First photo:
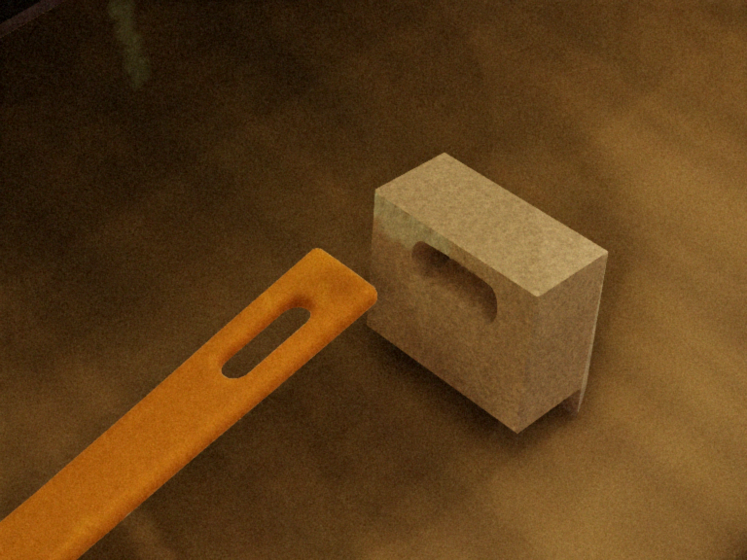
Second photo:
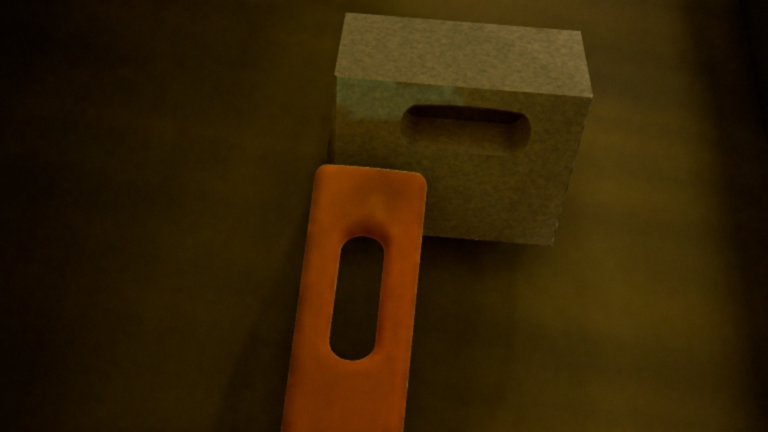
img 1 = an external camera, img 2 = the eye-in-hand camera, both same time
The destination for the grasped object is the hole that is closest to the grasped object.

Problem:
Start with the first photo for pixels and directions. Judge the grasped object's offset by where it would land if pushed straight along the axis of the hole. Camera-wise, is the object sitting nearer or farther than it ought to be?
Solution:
farther
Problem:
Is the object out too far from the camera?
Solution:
Yes
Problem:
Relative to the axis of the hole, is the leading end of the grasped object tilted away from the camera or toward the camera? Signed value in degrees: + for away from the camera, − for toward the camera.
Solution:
-13
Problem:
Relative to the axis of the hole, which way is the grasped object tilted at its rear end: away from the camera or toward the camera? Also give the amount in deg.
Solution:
13° away
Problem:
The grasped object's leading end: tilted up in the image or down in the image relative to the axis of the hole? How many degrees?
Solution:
10° up
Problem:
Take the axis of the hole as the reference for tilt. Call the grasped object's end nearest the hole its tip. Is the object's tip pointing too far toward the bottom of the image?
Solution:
No
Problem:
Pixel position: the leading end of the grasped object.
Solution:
(349, 270)
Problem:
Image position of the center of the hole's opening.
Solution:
(453, 281)
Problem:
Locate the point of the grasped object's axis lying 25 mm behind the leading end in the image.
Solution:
(273, 334)
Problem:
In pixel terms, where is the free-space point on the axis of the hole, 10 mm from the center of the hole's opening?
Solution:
(424, 298)
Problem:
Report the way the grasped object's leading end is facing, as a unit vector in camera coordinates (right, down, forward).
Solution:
[0.71, -0.61, 0.35]
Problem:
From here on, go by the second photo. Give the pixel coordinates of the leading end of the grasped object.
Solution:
(371, 171)
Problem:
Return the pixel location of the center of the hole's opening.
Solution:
(465, 130)
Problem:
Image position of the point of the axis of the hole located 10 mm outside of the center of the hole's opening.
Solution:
(465, 159)
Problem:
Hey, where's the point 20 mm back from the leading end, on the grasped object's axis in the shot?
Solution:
(361, 258)
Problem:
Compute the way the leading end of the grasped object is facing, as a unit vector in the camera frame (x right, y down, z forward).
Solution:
[0.09, -0.86, 0.50]
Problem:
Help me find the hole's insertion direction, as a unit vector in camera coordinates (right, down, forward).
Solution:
[0.06, -0.69, 0.72]
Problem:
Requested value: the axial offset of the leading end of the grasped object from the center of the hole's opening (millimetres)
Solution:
17
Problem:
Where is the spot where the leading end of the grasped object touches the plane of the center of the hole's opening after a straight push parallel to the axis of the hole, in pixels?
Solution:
(377, 120)
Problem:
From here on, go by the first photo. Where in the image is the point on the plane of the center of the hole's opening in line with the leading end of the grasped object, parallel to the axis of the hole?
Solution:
(398, 242)
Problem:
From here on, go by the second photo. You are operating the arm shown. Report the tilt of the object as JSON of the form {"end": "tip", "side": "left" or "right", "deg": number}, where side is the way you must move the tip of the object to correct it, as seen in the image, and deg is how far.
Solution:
{"end": "tip", "side": "left", "deg": 2}
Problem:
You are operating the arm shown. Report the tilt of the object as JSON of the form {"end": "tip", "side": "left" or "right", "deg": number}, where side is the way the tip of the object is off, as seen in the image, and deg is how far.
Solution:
{"end": "tip", "side": "right", "deg": 2}
